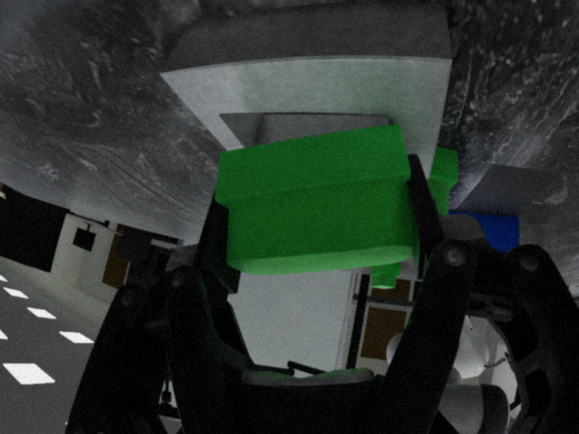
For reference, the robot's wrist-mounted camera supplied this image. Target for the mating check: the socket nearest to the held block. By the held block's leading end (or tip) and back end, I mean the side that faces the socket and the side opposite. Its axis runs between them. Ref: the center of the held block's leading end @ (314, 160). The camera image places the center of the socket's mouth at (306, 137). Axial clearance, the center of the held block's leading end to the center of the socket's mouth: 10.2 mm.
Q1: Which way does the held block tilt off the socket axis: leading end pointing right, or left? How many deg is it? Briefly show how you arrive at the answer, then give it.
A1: Leading end at (314, 160)
30 mm back along its center line: (318, 238)
If it were straight, that would be at (298, 238)
The difference has a component of 19.3 px right
At about 2.98 px/mm, that's 19.3 / 2.98 = 6.5 mm
Its back end leans asin(6.5 / 30) = 13° that way, so its leading end points left
Final answer: left, 13°

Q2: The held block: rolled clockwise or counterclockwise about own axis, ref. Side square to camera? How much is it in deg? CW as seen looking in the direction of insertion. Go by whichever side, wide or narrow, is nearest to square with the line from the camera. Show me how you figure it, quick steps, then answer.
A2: Across its leading end, its midline runs from (237, 172) to (399, 148)
Square to the camera, that would run from (231, 165) to (397, 156)
So it's rolled about 11° counterclockwise
Final answer: counterclockwise, 11°

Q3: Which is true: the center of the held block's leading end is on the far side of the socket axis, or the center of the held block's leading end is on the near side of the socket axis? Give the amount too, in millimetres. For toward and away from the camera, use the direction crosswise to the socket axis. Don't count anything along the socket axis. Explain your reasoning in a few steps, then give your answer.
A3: Leading end at (314, 160), socket at (306, 137)
Gap along the axis ≈ 10.2 mm
Pushed straight in, it lands at (319, 136)
Its miss has a component of 3.2 px to the near side
Scale that way ≈ 1.3 px/mm
Offset = 3.2 / 1.3 = 2.5 mm
Final answer: near side, 2.5 mm

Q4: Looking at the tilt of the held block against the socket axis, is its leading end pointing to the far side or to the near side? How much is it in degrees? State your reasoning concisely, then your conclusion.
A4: If it were straight, the held block would be seen about 64° from end-on
It's seen about 59° from end-on
Its back end leans 64 - 59 = 5° to the near side, so its leading end points to the far side
Final answer: far side, 5°

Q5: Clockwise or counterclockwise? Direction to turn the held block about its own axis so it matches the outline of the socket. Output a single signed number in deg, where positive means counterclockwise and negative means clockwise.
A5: 1
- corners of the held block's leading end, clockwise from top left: (218, 152), (400, 122), (398, 168), (252, 188)
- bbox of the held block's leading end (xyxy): [218, 122, 400, 188]
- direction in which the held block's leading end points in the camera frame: [-0.06, -0.91, 0.41]
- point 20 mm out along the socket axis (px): (295, 183)
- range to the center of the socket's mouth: 12.3 cm
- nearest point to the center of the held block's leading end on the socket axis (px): (300, 160)
